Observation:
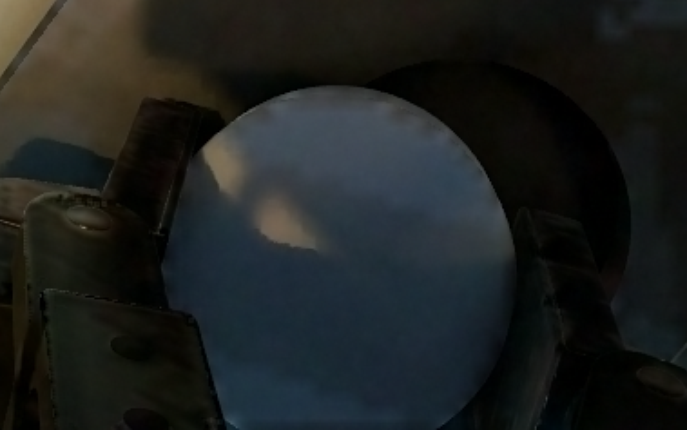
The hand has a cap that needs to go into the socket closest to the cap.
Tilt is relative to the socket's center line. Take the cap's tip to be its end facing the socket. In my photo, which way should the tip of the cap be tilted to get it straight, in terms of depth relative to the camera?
Toward the camera

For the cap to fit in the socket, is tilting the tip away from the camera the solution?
No

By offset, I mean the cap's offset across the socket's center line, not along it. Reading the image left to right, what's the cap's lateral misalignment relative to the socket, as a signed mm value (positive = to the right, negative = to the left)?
-14.2 mm

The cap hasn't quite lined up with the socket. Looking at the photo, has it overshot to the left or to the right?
It has overshot to the left.

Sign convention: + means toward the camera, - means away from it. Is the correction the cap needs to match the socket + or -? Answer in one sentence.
The correction is +.

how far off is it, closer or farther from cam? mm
farther, 1.0 mm
